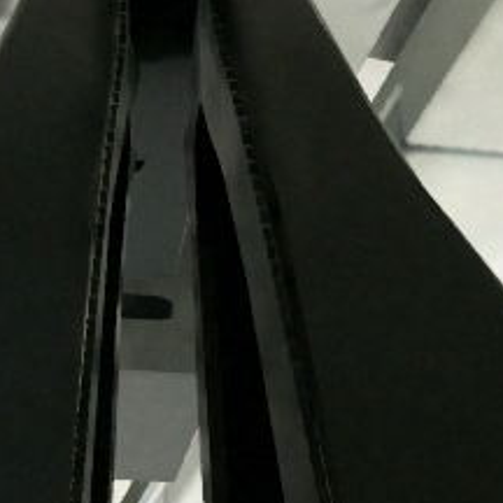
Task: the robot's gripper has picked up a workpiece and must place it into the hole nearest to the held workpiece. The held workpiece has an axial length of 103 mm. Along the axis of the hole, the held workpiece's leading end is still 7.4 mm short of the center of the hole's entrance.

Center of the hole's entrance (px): [133, 306]
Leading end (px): [145, 271]

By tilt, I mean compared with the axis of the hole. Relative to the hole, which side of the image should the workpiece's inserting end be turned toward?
Left
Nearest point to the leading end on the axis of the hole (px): [143, 270]

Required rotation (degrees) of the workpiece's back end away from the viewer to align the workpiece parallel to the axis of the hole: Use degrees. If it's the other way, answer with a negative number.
11

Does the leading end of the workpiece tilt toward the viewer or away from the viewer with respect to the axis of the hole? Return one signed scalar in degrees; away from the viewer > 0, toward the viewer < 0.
11
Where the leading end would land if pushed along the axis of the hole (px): [135, 307]
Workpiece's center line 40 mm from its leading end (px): [154, 54]
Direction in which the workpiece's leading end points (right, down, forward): [-0.06, 0.51, 0.86]
